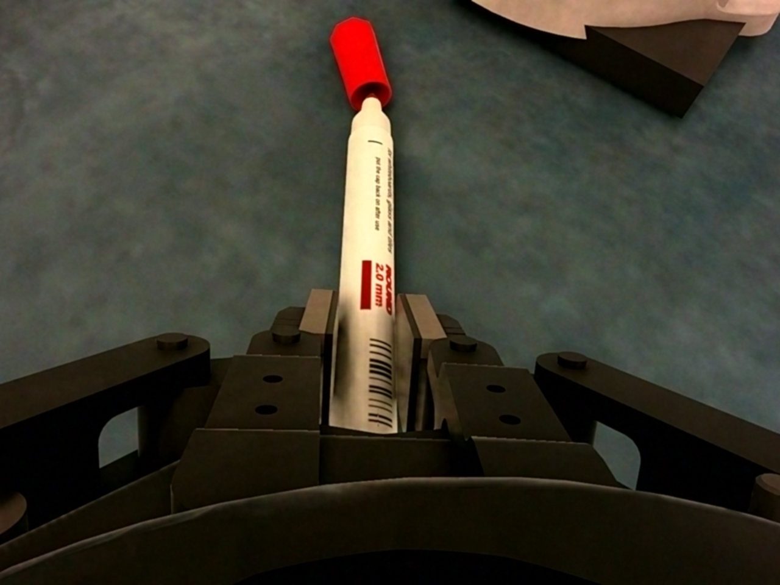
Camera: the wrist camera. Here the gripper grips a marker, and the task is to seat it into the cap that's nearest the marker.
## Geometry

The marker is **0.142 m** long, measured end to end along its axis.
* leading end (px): (371, 95)
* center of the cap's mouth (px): (370, 96)
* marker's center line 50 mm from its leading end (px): (369, 194)
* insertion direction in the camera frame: [-0.23, -0.86, 0.45]
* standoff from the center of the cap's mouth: 1.5 mm
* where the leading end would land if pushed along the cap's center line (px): (370, 91)

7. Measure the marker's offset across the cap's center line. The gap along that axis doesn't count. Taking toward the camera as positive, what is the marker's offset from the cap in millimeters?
2.3 mm

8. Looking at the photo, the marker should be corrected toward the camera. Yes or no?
No

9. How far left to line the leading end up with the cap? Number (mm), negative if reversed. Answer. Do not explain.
0.6

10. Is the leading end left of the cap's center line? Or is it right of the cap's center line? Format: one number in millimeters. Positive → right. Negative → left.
0.6

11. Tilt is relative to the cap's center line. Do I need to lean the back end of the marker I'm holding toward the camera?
No.

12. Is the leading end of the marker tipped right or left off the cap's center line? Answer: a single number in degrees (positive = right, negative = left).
11

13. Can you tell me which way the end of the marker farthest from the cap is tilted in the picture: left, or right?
Left
